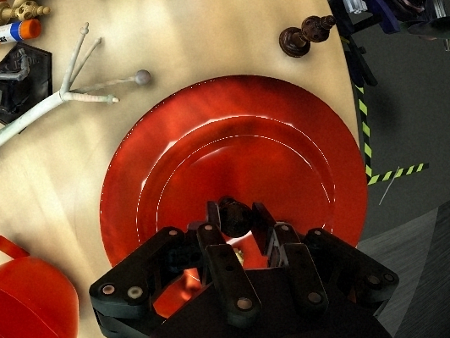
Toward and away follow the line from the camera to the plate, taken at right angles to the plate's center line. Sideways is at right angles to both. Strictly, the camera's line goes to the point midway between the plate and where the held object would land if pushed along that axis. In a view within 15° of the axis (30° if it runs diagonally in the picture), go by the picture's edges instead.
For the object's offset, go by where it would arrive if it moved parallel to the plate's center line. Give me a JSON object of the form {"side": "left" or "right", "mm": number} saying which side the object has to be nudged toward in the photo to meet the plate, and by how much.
{"side": "right", "mm": 8.3}
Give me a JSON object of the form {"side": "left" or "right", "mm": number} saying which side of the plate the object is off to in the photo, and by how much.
{"side": "left", "mm": 8.3}
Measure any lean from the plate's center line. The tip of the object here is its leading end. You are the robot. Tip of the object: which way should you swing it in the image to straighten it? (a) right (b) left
a
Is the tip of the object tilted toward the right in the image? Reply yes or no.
no
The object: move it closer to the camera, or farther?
Farther
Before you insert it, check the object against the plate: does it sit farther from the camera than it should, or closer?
Closer
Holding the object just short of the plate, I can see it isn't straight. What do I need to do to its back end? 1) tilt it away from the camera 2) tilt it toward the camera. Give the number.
1
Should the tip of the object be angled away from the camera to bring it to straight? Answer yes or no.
no
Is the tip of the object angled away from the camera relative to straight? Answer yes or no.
yes
